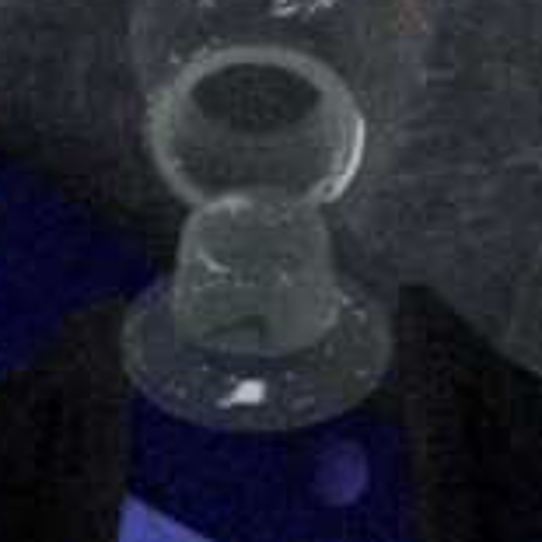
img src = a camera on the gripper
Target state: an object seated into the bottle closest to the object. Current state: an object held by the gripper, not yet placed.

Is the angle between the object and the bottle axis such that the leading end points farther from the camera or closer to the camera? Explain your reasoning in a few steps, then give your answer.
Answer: If it were straight, the object would be seen about 37° from end-on
It's seen about 47° from end-on
Its rear end leans 47 - 37 = 10° farther from the camera, so its leading end points closer to the camera
So: closer

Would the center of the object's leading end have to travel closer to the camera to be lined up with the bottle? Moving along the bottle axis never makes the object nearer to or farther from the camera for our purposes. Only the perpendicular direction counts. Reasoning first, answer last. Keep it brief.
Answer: Leading end at (255, 237), bottle at (255, 138)
Gap along the axis ≈ 4.2 mm
Pushed straight in, it lands at (255, 221)
Its miss has a component of 83.4 px farther from the camera
Scale that way ≈ 5.4 px/mm
Offset = 83.4 / 5.4 = 15.4 mm
So: yes

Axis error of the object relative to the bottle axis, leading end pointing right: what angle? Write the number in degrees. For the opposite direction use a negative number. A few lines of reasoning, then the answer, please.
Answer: Leading end at (255, 237)
20 mm back along its center line: (256, 339)
If it were straight, that would be at (253, 323)
The difference has a component of 3.1 px right
At about 7.16 px/mm, that's 3.1 / 7.16 = 0.4 mm
Its rear end leans asin(0.4 / 20) = 1° that way, so its leading end points left
So: -1
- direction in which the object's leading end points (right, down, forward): [-0.03, -0.62, 0.78]
